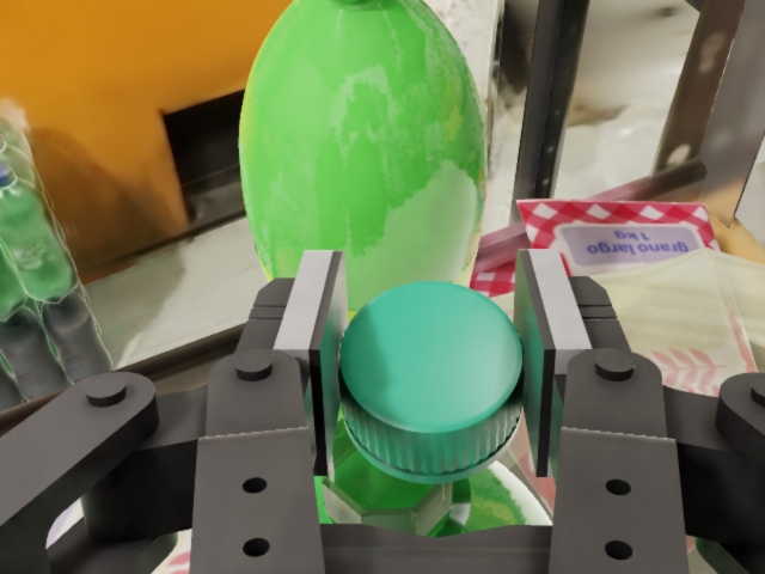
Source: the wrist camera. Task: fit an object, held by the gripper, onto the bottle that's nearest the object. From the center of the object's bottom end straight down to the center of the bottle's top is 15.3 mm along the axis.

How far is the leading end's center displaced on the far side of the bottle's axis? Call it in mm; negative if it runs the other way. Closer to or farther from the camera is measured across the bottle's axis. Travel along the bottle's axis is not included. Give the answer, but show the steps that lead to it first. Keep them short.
Leading end at x=431, y=402, bottle at x=386, y=455
Gap along the axis ≈ 15.3 mm
Pushed straight on, it lands at x=430, y=447
Its miss has a component of 8.3 px away from the camera
Scale that way ≈ 4.64 px/mm
Offset = 8.3 / 4.64 = 1.8 mm
Answer: 1.8

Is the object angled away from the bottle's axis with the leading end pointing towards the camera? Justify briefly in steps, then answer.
If it were straight, the object would be seen about 34° from end-on
It's seen about 31° from end-on
Its upper end leans 34 - 31 = 3° towards the camera, so its leading end points away from the camera
Answer: No

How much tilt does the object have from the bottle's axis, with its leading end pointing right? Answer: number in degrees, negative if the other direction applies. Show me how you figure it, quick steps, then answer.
Leading end at x=431, y=402
10 mm back along its center line: x=430, y=371
If it were straight, that would be at x=432, y=369
The difference has a component of 1.4 px left
At about 5.96 px/mm, that's 1.4 / 5.96 = 0.2 mm
Its upper end leans asin(0.2 / 10) = 1° that way, so its leading end points right
Answer: 1

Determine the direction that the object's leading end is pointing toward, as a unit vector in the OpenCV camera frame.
[0.05, 0.62, 0.79]
